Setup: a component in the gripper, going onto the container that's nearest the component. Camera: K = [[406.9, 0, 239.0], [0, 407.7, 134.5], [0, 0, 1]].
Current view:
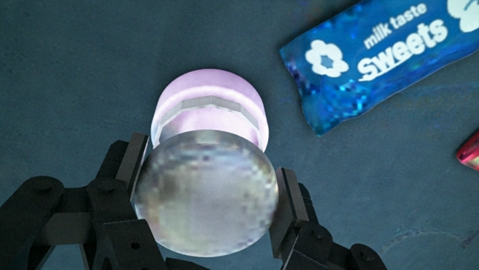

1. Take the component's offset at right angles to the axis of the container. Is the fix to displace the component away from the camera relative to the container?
Yes
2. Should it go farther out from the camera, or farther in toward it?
Farther out from the camera, 3.0 mm.
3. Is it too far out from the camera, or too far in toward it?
Too far in toward the camera, 3.0 mm.
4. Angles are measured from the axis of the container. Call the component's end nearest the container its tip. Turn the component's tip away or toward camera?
toward
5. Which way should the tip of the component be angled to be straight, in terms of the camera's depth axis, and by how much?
Toward the camera, 7°
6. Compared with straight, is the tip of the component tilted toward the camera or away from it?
The tip is tilted 7° away from the camera.
